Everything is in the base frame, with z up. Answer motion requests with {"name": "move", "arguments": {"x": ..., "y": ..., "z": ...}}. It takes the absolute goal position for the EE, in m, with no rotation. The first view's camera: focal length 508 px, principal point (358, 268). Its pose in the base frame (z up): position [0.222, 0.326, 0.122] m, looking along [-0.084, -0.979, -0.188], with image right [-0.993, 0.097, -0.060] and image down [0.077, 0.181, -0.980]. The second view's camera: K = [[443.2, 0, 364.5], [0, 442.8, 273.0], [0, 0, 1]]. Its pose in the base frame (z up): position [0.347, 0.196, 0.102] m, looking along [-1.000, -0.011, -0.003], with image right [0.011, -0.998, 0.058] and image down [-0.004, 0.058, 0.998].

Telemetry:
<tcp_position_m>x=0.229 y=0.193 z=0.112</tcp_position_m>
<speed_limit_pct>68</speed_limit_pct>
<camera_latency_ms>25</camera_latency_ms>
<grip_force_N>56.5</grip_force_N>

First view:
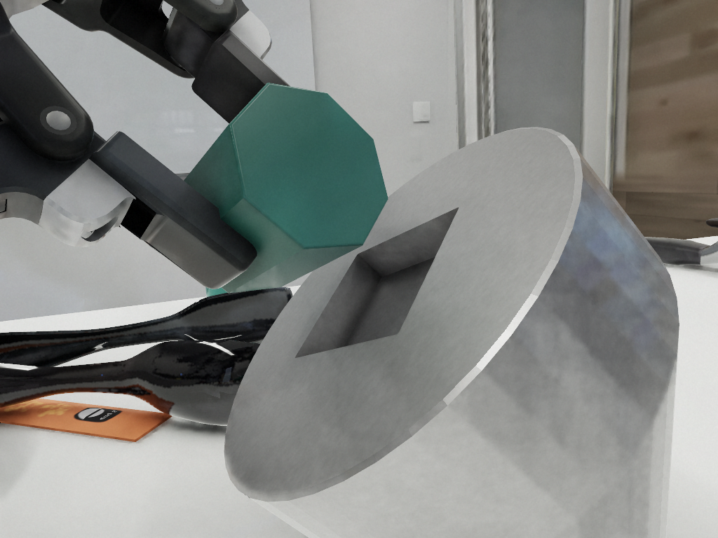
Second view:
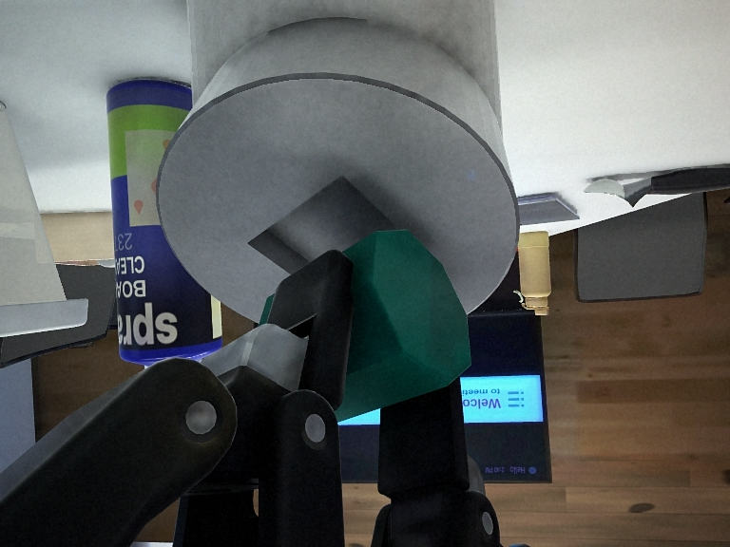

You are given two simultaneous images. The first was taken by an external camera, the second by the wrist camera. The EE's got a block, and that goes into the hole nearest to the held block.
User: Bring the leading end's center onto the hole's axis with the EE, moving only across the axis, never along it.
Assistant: {"name": "move", "arguments": {"x": 0.227, "y": 0.204, "z": 0.112}}
